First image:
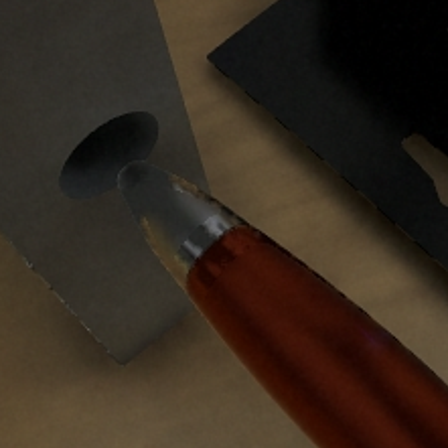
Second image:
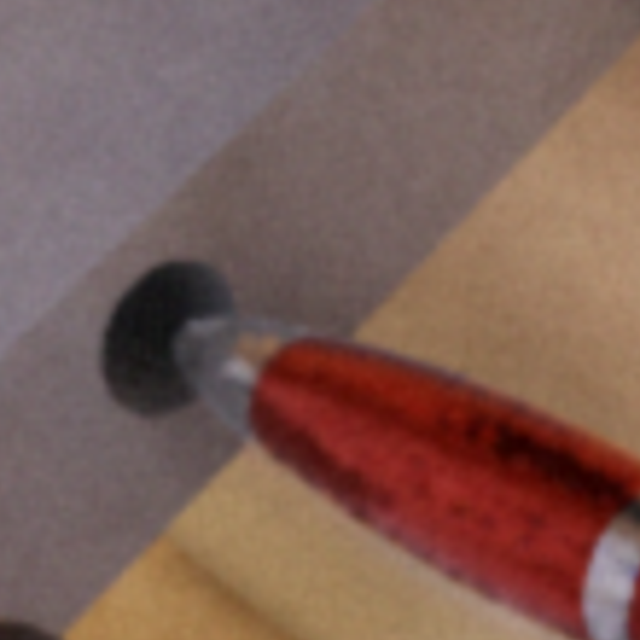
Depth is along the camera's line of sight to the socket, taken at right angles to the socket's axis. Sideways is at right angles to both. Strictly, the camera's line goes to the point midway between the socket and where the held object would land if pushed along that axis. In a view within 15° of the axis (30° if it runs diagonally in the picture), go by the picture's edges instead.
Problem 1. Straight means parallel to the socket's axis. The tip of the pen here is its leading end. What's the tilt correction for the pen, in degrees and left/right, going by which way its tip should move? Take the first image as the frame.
4° right
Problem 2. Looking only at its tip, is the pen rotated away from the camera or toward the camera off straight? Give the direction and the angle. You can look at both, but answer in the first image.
Away from the camera, 2°
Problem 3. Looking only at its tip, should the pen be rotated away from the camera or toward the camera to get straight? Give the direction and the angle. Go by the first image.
Toward the camera, 2°
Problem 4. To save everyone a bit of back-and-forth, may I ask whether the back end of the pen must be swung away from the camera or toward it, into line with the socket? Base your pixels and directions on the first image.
Away
